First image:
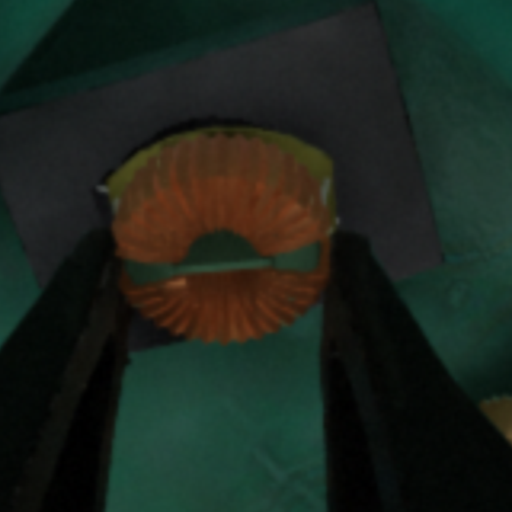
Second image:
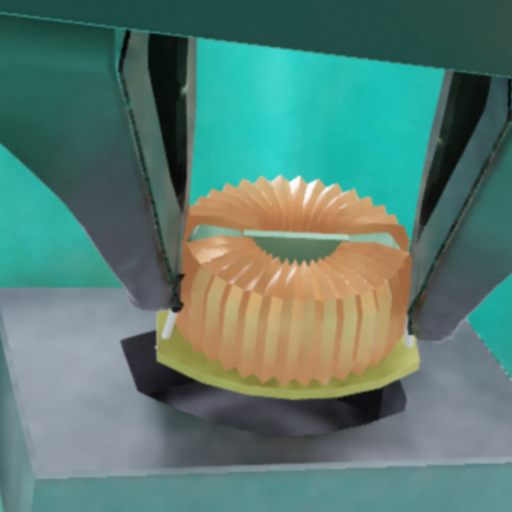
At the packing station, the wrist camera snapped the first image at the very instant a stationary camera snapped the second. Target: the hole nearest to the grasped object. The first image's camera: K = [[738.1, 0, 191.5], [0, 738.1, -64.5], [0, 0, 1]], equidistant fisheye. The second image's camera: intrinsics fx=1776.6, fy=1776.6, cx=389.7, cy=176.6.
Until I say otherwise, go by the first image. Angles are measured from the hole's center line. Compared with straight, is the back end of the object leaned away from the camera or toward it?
Away from the camera
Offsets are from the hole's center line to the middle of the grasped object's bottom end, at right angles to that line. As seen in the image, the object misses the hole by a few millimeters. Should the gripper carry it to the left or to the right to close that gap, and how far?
To the left, 1.0 mm
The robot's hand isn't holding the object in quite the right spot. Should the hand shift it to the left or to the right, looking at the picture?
It should shift it to the left.
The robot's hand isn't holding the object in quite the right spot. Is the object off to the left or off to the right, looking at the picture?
It's off to the right.
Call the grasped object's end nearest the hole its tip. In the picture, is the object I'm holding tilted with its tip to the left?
No
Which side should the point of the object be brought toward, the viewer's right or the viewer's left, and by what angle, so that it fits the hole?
The viewer's left, 2°
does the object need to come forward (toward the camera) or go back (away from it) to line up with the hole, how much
back, 2.2 mm
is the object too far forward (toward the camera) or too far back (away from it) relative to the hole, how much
too far forward, 2.2 mm
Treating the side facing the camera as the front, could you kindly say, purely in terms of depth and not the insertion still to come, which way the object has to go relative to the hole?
Toward the back
